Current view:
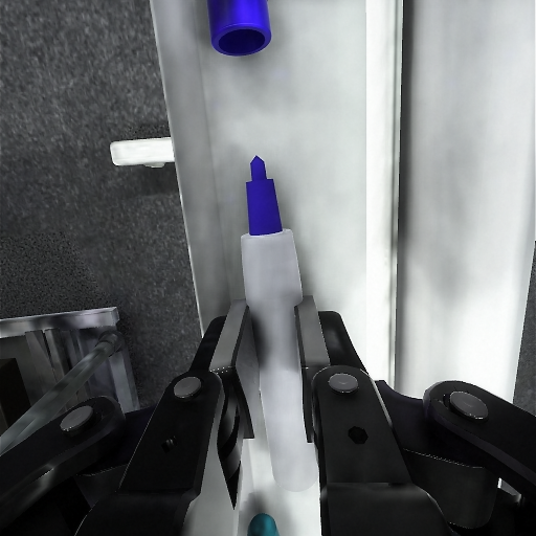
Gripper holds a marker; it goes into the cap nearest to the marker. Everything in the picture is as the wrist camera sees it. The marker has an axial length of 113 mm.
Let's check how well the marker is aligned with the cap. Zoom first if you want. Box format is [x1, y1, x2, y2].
[140, 0, 440, 300]
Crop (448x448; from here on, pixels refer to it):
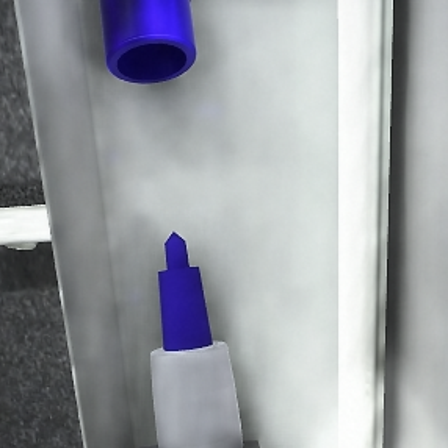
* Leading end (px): (173, 231)
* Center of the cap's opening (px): (151, 63)
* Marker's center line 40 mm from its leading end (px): (199, 431)
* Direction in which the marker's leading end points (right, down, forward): [-0.12, -0.96, -0.24]
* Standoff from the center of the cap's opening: 27 mm
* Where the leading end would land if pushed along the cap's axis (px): (154, 68)
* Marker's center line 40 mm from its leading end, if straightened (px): (197, 431)
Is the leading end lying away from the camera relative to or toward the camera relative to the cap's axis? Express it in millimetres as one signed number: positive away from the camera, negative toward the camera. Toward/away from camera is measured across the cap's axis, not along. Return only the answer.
2
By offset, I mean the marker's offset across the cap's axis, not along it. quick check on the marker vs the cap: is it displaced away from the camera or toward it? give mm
away from the camera, 2 mm
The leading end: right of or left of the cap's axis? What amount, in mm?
0 mm
